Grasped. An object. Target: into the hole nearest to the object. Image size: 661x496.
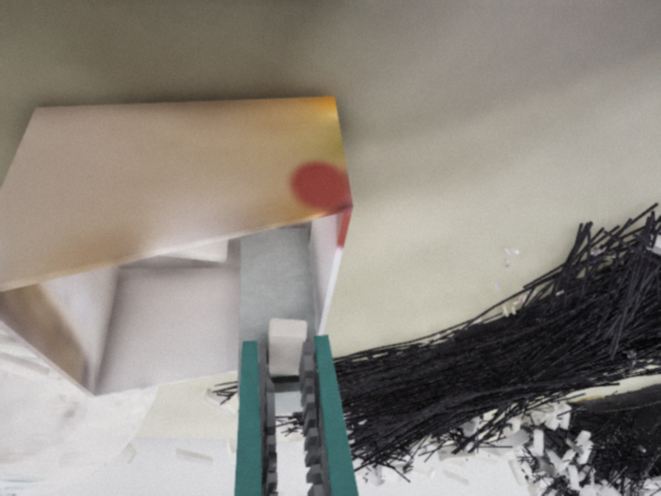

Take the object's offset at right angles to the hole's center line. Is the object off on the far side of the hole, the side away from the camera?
Yes
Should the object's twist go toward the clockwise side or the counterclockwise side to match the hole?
counterclockwise
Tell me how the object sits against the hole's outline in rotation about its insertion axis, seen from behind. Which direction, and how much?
Clockwise, 7 degrees
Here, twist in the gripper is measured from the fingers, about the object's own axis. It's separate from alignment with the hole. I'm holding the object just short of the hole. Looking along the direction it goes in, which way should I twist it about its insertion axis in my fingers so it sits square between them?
Counterclockwise
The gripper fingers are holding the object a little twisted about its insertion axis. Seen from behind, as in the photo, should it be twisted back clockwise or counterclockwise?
Counterclockwise
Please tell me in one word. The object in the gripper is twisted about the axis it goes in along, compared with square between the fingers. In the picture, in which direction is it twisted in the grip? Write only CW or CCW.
CW
